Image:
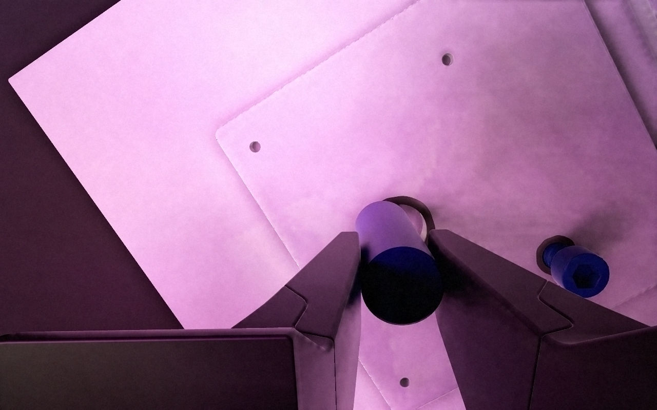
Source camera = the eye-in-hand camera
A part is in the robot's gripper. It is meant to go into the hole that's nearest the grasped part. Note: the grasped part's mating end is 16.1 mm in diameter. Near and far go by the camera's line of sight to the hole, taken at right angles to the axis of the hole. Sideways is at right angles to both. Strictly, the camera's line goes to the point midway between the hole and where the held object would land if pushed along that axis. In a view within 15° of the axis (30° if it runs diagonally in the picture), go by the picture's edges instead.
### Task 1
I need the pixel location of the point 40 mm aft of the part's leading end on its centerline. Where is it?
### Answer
(398, 271)
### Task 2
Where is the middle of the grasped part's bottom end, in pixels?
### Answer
(382, 227)
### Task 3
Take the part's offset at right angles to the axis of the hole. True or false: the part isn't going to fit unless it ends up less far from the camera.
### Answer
False
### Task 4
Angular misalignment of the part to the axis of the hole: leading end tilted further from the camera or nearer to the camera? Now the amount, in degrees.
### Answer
0°
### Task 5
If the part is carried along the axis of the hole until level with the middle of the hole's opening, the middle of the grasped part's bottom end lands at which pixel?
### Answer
(380, 221)
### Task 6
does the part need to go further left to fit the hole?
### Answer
no
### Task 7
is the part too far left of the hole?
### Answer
yes
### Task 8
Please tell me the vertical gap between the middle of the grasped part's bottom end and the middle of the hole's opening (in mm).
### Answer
7.2 mm
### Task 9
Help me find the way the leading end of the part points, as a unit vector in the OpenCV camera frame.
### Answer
[0.02, -0.19, 0.98]
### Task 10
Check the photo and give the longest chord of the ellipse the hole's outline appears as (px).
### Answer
56 px
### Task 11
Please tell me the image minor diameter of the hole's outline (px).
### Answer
53 px
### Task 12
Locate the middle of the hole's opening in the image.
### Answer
(399, 231)
